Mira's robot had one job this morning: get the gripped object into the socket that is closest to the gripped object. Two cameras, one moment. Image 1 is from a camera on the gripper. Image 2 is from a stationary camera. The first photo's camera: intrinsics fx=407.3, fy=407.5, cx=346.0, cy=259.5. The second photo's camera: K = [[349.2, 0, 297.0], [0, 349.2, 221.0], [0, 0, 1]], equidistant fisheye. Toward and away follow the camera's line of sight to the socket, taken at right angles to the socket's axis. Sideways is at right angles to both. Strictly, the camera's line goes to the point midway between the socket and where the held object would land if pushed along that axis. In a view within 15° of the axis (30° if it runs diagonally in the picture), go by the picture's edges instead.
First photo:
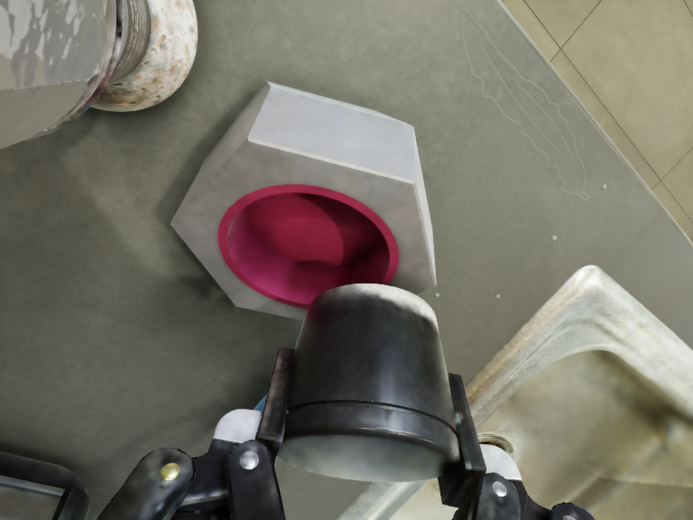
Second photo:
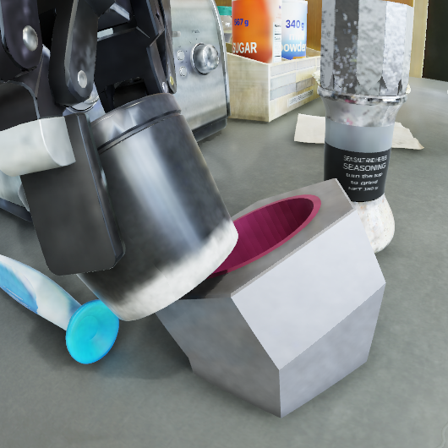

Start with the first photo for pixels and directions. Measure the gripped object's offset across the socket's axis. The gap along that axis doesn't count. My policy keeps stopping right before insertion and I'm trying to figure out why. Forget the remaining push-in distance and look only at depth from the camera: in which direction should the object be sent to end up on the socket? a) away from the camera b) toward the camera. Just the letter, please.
b
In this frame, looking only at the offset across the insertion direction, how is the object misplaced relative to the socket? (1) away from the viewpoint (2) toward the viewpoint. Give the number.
1
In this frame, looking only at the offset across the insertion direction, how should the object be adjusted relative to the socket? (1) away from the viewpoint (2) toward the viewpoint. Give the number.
2
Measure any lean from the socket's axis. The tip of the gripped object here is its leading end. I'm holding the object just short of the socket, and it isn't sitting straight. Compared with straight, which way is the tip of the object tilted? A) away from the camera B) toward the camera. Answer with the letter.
B
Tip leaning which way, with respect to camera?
Toward the camera.
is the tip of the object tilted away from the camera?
no
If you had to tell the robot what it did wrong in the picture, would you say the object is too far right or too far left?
I'd say it's too far right.
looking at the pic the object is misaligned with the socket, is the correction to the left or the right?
to the left
